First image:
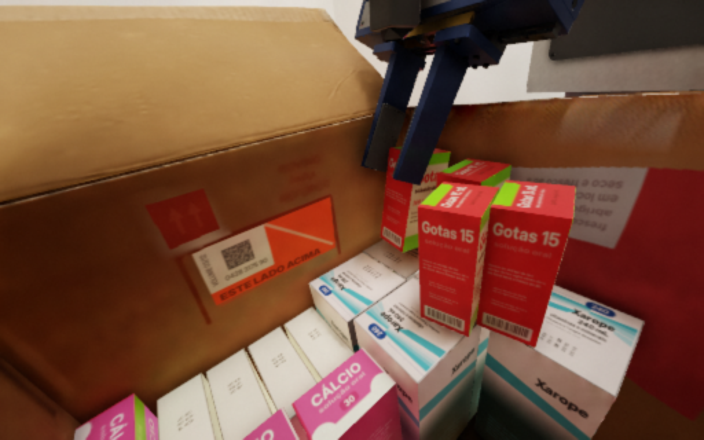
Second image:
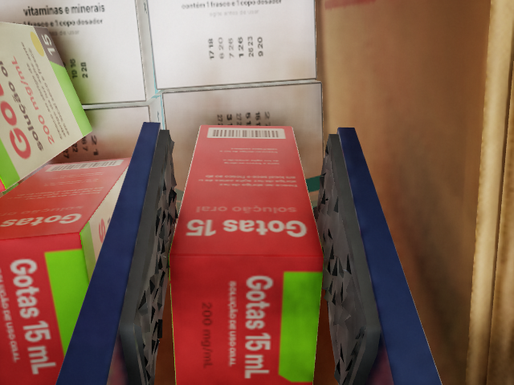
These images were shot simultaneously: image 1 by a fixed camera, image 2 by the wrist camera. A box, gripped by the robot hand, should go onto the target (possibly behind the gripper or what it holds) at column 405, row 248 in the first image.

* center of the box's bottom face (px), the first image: (406, 239)
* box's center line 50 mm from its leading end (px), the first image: (413, 191)
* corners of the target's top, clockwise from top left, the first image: (362, 251), (405, 226), (452, 246), (406, 279)
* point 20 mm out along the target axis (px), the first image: (404, 232)
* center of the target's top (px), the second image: (247, 169)
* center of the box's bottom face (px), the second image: (245, 175)
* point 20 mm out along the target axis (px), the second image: (251, 181)
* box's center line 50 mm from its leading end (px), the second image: (245, 244)
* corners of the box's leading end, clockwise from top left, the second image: (200, 124), (292, 125), (287, 222), (202, 221)
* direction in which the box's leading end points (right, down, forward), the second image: [-0.02, -0.43, 0.90]
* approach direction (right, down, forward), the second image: [-0.08, -0.26, 0.96]
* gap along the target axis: 11.9 mm
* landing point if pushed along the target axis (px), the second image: (243, 168)
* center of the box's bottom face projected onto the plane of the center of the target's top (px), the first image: (406, 249)

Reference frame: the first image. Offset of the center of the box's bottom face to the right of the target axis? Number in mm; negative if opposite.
0.7

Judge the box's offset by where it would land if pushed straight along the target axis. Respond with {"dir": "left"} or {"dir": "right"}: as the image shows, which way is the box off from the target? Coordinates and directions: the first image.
{"dir": "right"}

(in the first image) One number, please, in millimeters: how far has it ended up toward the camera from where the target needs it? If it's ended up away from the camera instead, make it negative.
+1.4 mm

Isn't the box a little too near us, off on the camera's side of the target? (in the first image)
Yes

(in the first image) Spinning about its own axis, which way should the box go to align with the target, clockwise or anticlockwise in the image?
It should go anticlockwise.

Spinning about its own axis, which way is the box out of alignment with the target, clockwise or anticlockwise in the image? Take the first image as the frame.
It's out clockwise.

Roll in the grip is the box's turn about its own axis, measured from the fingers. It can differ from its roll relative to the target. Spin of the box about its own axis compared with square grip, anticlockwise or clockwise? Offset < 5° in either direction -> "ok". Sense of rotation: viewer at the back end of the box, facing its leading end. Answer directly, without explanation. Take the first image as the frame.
ok

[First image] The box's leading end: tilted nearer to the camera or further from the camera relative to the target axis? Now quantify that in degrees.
nearer, 5°

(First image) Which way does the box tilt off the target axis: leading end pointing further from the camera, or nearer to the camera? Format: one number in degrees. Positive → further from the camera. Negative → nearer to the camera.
-5

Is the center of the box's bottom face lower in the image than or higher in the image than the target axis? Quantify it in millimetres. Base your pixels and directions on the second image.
higher, 0.4 mm

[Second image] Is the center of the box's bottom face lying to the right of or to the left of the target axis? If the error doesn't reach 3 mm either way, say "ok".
ok

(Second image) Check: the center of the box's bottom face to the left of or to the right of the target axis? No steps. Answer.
left

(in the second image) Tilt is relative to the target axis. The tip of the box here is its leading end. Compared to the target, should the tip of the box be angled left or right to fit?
Left.

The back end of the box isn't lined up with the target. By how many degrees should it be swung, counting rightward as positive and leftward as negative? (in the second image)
+3°
